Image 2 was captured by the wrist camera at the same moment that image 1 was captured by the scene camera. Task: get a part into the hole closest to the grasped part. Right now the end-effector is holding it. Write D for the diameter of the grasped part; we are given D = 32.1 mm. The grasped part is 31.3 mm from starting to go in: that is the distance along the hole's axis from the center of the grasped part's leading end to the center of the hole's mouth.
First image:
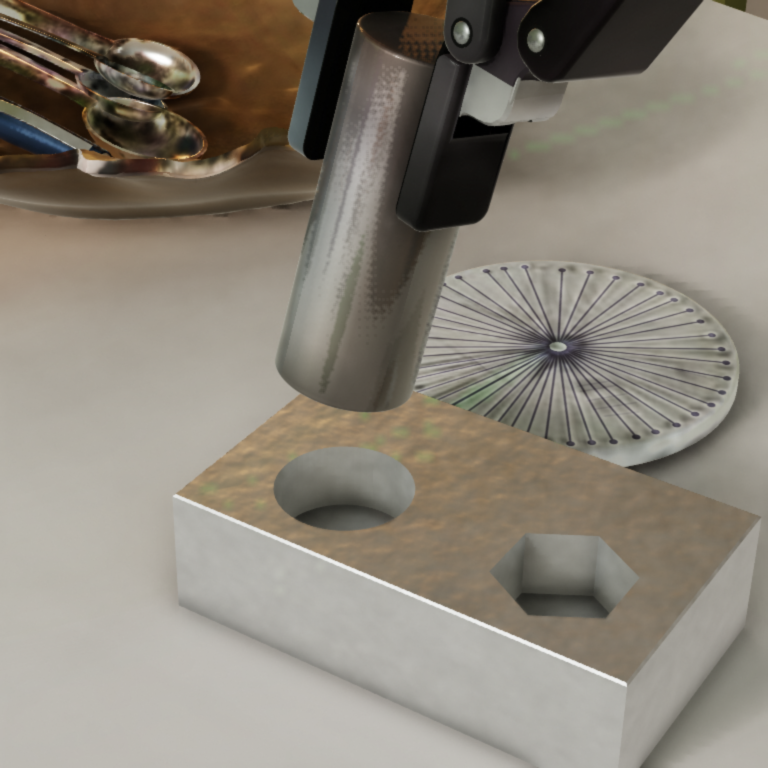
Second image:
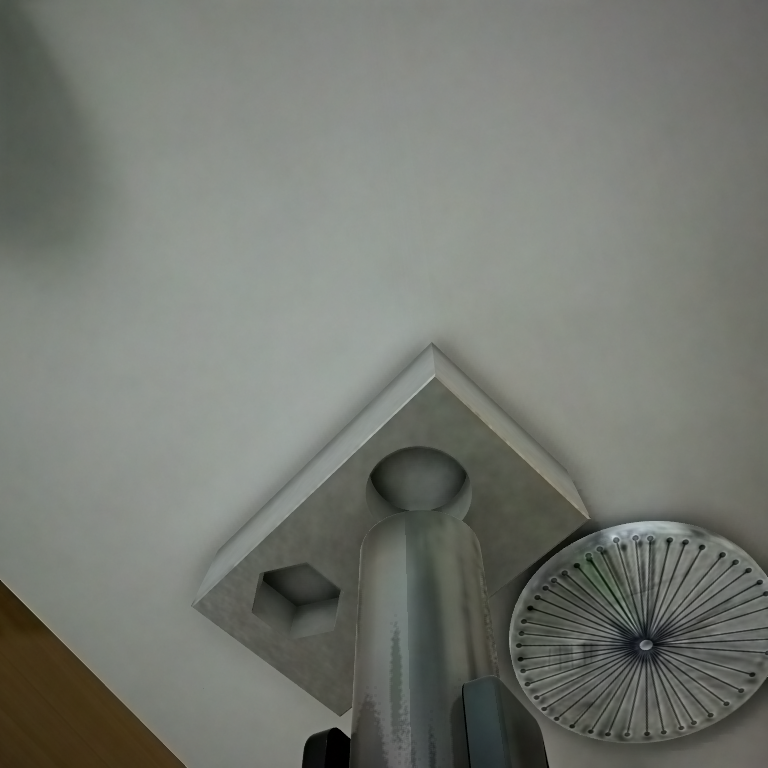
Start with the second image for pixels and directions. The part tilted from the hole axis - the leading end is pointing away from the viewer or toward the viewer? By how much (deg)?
13° toward

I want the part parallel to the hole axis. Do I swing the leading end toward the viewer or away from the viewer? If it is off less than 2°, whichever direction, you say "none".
away

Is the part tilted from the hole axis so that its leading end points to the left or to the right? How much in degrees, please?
1° left

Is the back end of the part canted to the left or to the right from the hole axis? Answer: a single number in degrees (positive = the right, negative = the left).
1
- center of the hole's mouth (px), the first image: [344, 487]
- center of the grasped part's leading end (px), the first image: [343, 375]
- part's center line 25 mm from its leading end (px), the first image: [369, 279]
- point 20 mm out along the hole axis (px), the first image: [344, 417]
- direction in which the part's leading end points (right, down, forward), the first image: [-0.24, 0.85, 0.47]
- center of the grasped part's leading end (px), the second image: [420, 551]
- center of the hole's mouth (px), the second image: [418, 494]
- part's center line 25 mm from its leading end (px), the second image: [424, 633]
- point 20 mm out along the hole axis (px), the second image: [419, 529]
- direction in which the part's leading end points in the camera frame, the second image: [0.01, -0.55, 0.84]
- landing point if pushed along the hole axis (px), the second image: [418, 493]
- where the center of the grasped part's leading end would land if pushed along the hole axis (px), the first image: [343, 487]
